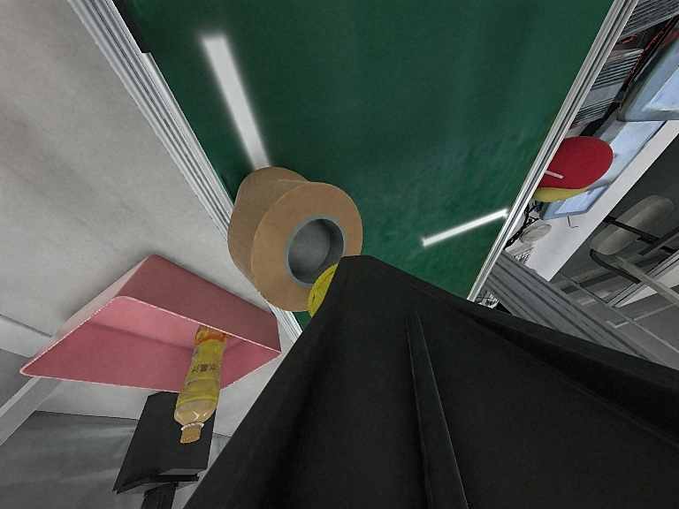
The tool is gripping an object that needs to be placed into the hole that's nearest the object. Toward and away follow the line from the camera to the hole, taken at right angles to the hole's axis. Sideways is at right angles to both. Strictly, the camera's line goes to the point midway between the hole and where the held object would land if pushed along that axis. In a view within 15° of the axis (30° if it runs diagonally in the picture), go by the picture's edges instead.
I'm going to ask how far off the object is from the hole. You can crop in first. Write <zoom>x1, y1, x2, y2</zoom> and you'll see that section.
<zoom>200, 190, 410, 400</zoom>
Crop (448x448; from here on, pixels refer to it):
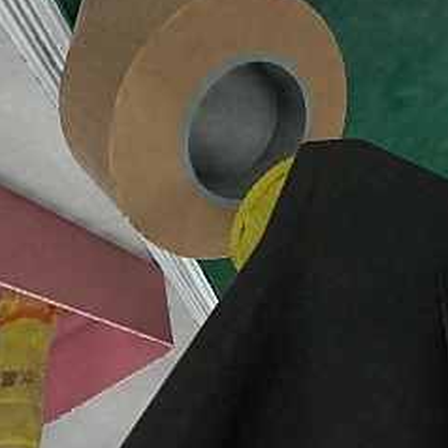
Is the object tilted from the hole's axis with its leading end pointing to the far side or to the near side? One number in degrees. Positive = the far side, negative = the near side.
4
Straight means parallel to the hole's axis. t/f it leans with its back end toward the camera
true
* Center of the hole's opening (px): (253, 132)
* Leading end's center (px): (298, 219)
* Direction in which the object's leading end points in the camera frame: [-0.56, -0.37, 0.74]
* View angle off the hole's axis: 41°
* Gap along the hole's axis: 20.8 mm
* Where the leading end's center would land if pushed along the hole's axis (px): (241, 182)
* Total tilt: 8°
